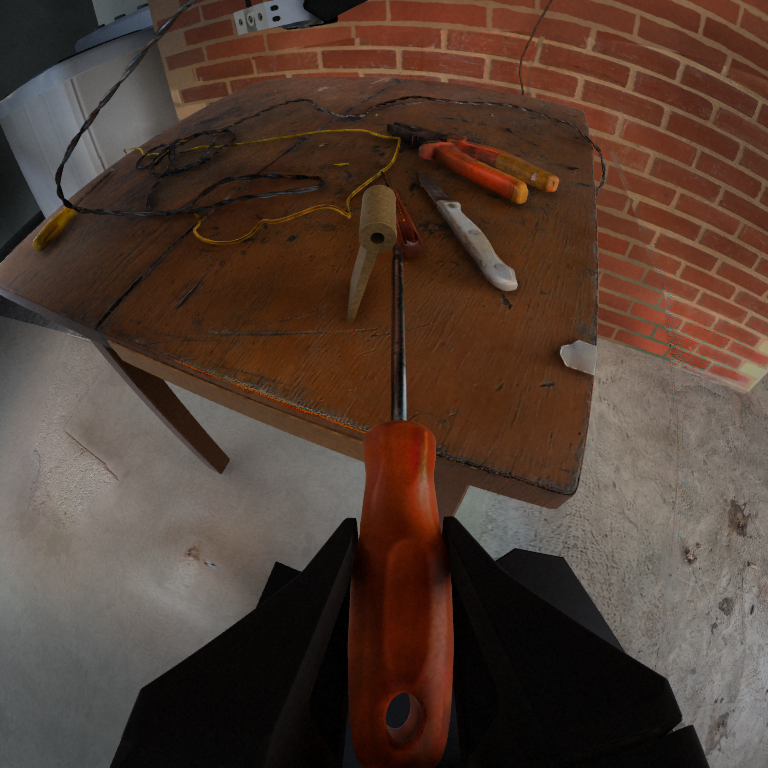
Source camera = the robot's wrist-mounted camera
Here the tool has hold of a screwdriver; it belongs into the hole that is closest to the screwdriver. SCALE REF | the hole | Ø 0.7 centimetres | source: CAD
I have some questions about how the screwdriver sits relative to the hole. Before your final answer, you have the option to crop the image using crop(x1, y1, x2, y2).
crop(340, 200, 440, 300)
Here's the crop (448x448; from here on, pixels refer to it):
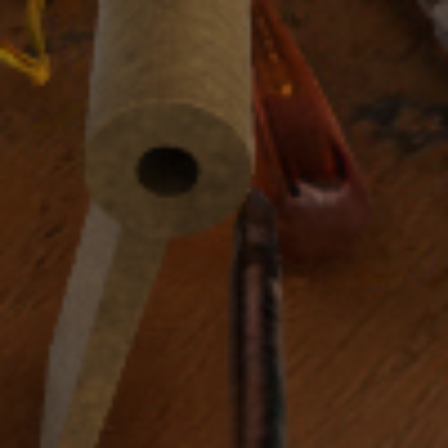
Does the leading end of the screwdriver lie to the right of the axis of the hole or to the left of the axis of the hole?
right
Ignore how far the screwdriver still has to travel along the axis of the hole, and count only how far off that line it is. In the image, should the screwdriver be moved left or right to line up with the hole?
Left
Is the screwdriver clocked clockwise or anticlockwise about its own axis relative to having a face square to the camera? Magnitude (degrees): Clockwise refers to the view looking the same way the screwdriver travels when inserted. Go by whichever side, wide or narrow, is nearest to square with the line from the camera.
23.1 degrees clockwise
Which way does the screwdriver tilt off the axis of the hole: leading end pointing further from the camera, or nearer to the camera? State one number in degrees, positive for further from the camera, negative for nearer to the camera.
3.9
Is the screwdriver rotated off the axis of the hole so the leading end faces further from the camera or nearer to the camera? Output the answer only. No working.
further
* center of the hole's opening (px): (167, 171)
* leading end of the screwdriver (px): (253, 190)
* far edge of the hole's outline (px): (168, 196)
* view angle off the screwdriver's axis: 31.8 degrees
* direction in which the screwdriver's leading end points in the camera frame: [0.01, -0.79, 0.61]
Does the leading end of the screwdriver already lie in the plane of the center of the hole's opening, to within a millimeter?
no
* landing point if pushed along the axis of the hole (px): (253, 170)
